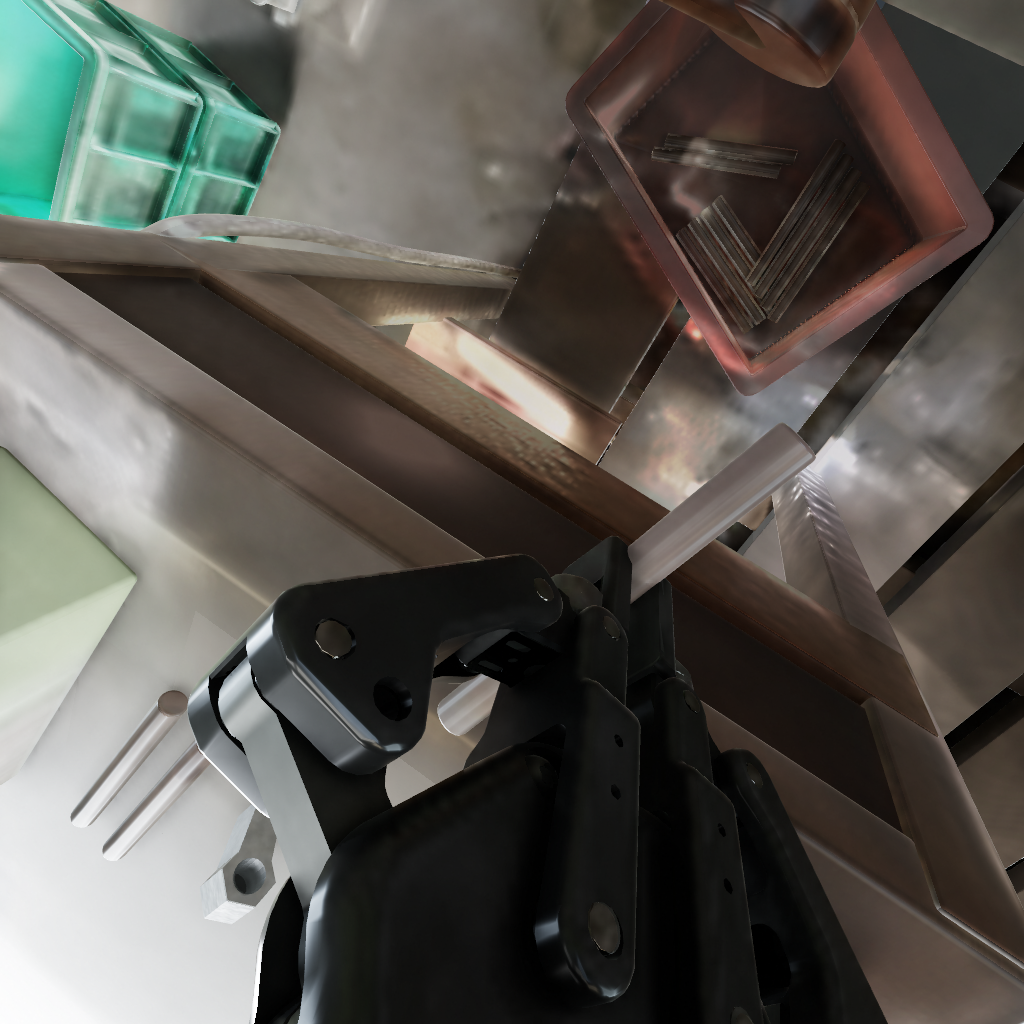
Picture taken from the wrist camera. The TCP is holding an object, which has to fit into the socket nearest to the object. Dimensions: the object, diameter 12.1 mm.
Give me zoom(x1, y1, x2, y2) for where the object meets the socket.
zoom(130, 560, 540, 970)
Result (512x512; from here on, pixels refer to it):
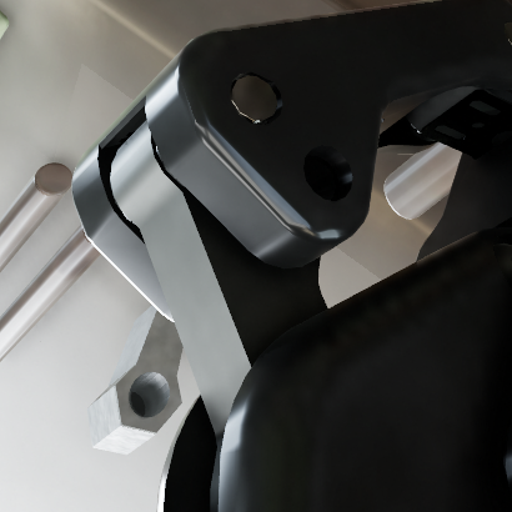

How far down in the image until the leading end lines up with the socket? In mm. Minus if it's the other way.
+6.2

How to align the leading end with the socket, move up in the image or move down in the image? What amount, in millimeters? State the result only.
Down, 6.2 mm

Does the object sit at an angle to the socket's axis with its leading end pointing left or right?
Left

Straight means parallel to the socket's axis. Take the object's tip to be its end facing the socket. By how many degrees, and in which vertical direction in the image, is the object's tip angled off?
7.2° down

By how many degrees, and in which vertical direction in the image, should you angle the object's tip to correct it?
7.2° up

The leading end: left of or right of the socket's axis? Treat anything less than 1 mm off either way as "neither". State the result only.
Right

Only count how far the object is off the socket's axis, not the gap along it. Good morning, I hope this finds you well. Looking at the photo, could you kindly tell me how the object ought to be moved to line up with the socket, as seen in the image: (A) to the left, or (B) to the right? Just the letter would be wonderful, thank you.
A
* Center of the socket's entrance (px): (149, 394)
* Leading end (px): (401, 197)
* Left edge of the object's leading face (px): (382, 187)
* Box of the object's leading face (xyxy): [382, 175, 419, 220]
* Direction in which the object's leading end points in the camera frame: [-0.70, 0.64, 0.32]
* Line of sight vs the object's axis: 54.7°
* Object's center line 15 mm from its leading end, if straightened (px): (438, 168)
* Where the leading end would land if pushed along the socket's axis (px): (170, 377)
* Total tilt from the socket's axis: 8.8°
